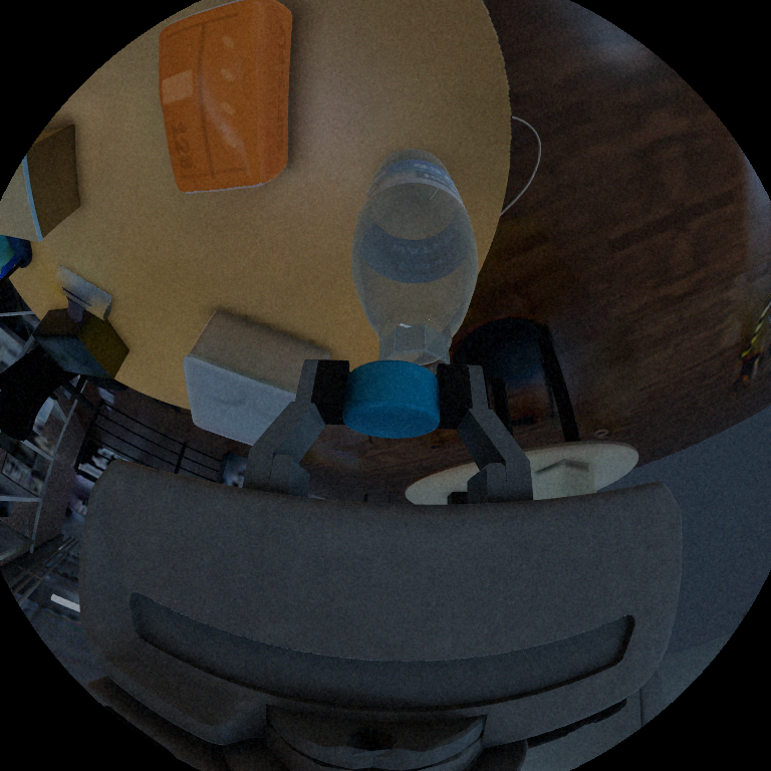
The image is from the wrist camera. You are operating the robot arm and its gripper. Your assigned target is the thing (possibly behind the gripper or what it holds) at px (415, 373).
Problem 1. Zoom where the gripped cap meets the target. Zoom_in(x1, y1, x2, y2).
zoom_in(290, 270, 510, 490)
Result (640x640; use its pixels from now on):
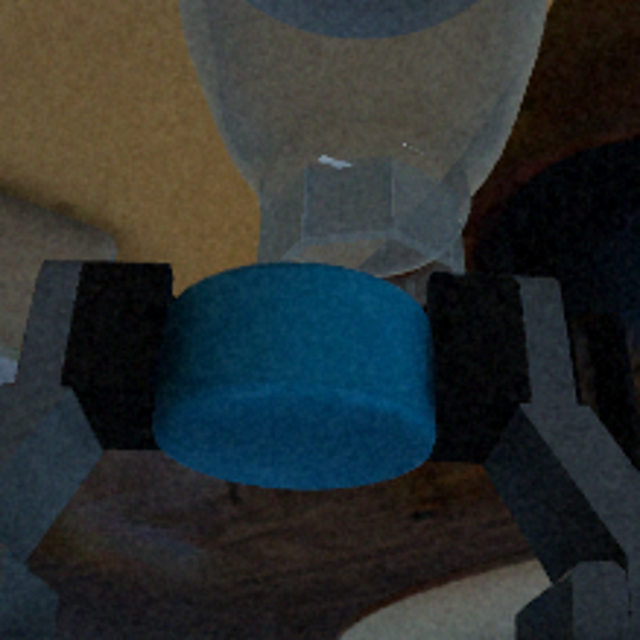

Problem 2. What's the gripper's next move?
Swing the gripped cap's back end 7° toward the camera, pivoting on its leading end. Shift the gripped cap 7.5 mm right and 1.7 mm toward the camera. Then guide it straight on.
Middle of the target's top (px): (364, 299)
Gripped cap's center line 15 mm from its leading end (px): (293, 451)
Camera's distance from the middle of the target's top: 10.0 cm
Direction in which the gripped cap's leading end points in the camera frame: [0.05, -0.89, 0.46]
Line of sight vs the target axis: 53°
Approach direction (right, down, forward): [0.06, -0.83, 0.56]
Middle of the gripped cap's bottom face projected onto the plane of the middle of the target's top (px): (299, 306)
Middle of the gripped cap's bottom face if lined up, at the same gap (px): (364, 322)
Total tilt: 7°
